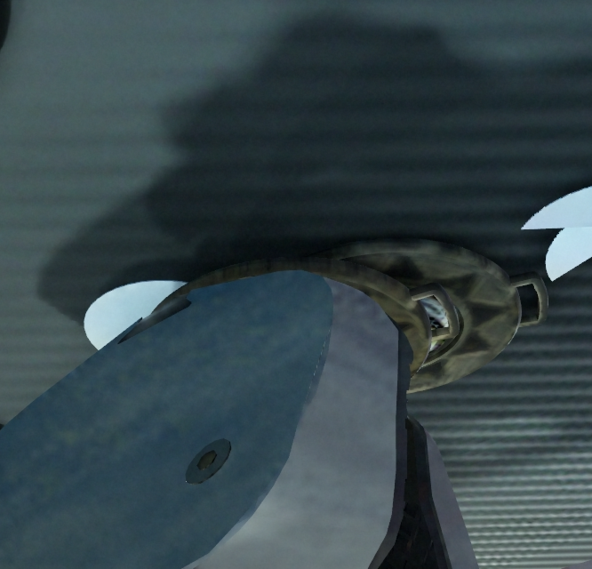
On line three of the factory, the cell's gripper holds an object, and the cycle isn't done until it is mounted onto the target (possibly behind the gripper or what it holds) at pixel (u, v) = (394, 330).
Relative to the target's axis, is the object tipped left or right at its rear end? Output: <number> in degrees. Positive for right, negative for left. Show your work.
Leading end at (298, 340)
10 mm back along its center line: (303, 407)
If it were straight, that would be at (301, 408)
The difference has a component of 2.6 px right
At about 8.01 px/mm, that's 2.6 / 8.01 = 0.3 mm
Its rear end leans asin(0.3 / 10) = 2° that way, so its leading end points left
=> +2
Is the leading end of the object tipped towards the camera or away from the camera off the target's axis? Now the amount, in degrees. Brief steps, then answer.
Leading end at (298, 340)
10 mm back along its center line: (303, 407)
If it were straight, that would be at (301, 408)
The difference has a component of 0.8 px towards the camera
At about 3.76 px/mm, that's 0.8 / 3.76 = 0.2 mm
Its rear end leans asin(0.2 / 10) = 1° that way, so its leading end points away from the camera
=> away, 1 deg
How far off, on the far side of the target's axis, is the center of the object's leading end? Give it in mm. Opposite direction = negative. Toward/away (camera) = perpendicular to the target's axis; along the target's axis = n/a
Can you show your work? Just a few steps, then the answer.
Leading end at (298, 340), target at (394, 330)
Gap along the axis ≈ 3.2 mm
Pushed straight on, it lands at (297, 319)
Its miss has a component of 18.0 px towards the camera
Scale that way ≈ 3.98 px/mm
Offset = 18.0 / 3.98 = 4.5 mm
=> -4.5
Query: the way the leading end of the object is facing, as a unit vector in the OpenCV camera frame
[-0.06, -0.81, 0.59]
